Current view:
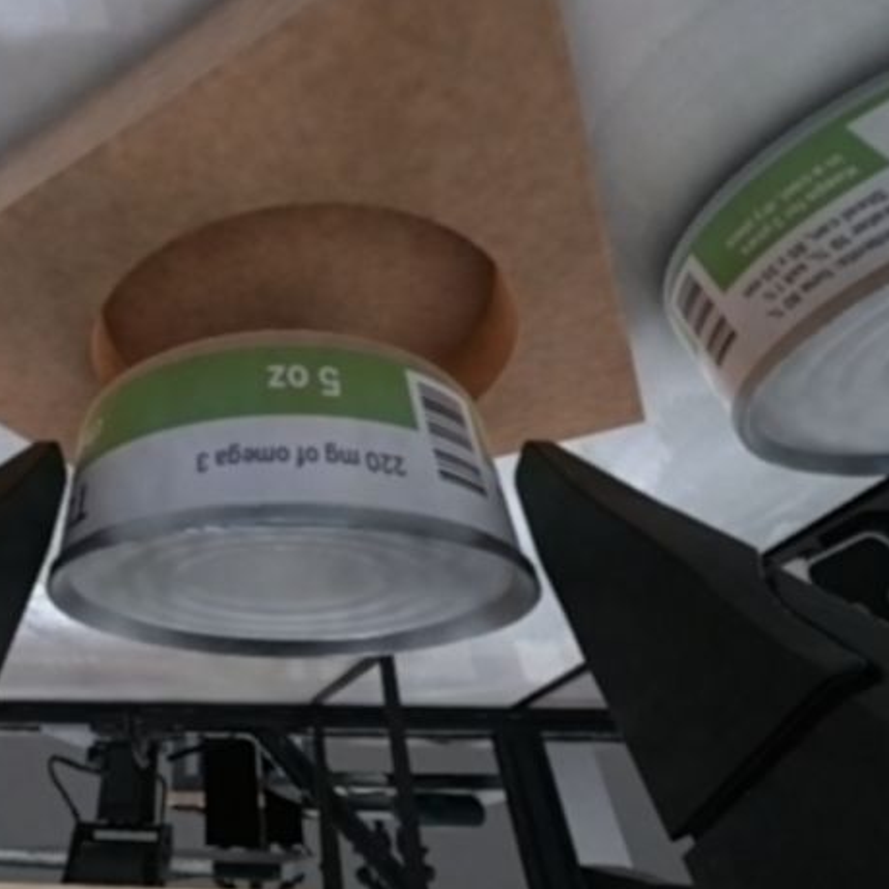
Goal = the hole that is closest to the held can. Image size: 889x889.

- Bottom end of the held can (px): [272, 441]

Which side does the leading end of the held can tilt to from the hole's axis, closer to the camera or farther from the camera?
Closer

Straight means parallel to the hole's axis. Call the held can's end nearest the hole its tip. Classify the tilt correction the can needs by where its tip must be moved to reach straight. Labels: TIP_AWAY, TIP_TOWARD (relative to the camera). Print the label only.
TIP_AWAY
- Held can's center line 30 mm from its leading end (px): [280, 583]
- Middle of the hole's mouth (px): [295, 368]
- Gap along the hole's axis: 8.2 mm
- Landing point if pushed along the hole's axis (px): [270, 410]
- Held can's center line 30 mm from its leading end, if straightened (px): [282, 582]

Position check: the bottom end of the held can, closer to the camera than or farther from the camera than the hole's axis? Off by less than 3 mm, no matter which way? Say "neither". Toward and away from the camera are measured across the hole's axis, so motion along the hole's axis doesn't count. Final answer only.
Farther
